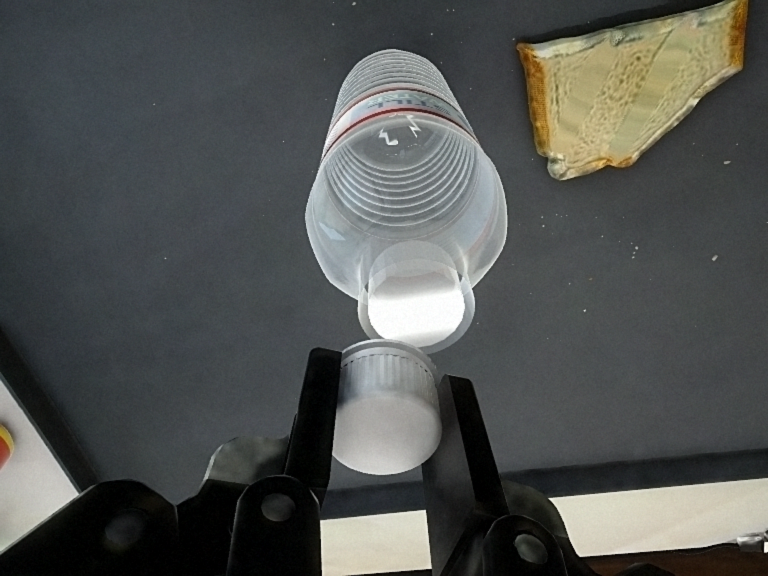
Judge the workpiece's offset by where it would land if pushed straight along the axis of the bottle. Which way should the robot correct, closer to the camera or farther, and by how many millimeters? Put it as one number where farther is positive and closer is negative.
-16.5 mm
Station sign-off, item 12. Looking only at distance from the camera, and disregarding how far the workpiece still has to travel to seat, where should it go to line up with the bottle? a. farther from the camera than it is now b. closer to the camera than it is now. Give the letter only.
b
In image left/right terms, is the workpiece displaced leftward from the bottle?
Yes
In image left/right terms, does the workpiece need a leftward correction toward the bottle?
No
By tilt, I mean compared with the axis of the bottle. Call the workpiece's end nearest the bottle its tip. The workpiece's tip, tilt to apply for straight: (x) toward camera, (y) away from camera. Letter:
x
